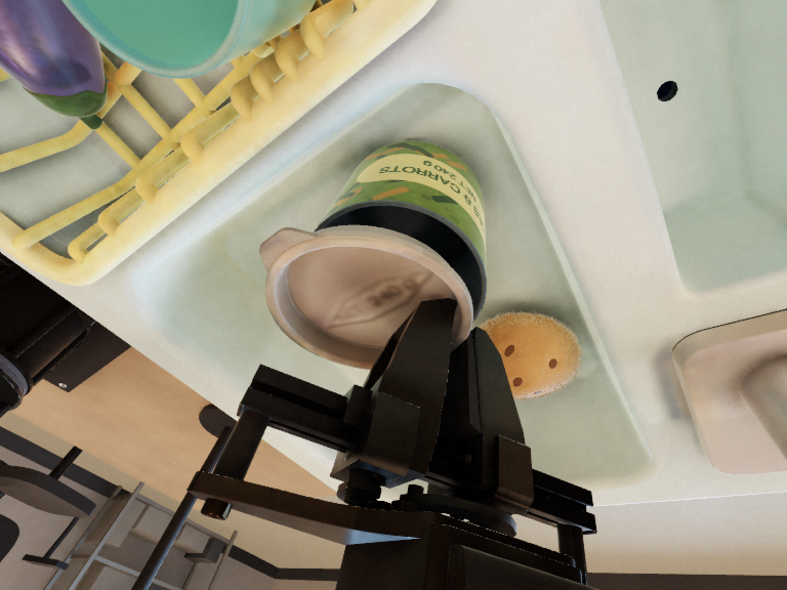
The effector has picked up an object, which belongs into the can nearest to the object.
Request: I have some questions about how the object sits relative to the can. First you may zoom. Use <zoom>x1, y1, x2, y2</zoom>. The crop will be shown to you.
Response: <zoom>190, 50, 590, 450</zoom>
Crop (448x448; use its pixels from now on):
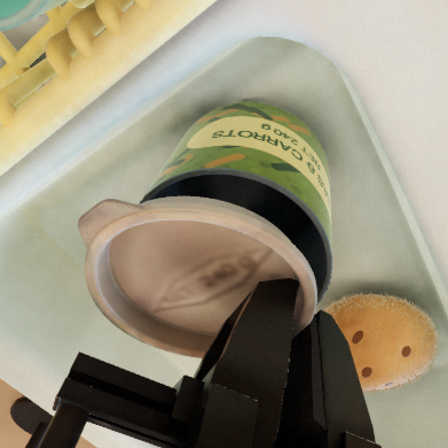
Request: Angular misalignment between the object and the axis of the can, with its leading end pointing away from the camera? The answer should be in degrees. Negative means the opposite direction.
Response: -8
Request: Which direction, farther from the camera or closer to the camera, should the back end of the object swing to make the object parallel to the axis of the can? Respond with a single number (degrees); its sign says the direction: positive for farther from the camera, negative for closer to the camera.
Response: -8
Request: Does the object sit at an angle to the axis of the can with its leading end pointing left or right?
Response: left
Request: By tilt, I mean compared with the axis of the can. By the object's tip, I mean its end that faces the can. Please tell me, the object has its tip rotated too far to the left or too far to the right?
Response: Too far to the left.
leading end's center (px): (204, 275)
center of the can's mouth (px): (226, 265)
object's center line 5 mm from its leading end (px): (201, 288)
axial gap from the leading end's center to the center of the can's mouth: 0.0067 m
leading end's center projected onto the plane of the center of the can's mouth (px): (208, 261)
